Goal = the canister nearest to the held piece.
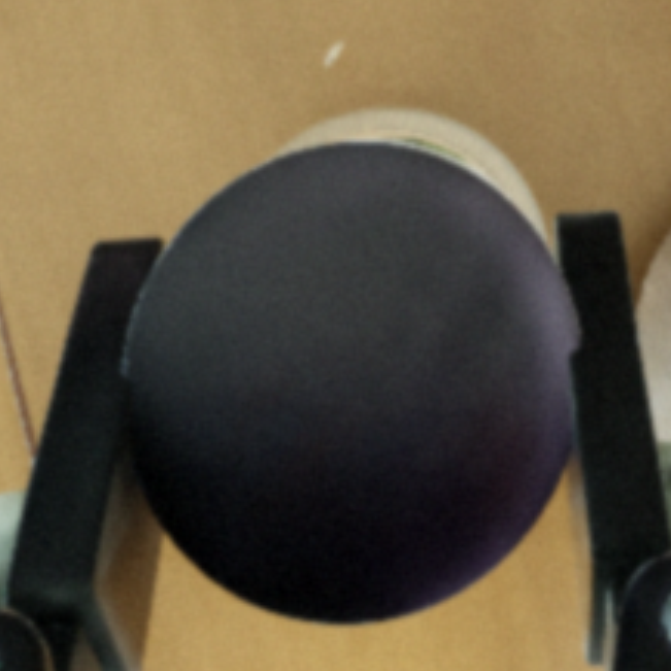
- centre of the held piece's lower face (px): (364, 353)
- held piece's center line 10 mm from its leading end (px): (355, 372)
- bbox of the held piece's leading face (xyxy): [150, 138, 575, 582]
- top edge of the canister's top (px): (387, 110)
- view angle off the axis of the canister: 3°

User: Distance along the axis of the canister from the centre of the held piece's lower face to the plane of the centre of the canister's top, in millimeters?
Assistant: Hard to tell from nearly end-on: probably 10 to 26 mm. A look from the side would settle it.
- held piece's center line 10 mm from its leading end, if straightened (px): (359, 364)
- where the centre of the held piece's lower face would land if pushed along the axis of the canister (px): (370, 341)

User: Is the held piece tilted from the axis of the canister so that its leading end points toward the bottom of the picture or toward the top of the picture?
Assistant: up

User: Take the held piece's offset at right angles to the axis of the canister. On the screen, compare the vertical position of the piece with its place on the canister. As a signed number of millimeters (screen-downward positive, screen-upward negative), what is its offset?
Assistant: +7.0 mm

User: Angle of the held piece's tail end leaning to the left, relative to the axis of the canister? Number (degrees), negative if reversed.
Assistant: 2
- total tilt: 5°
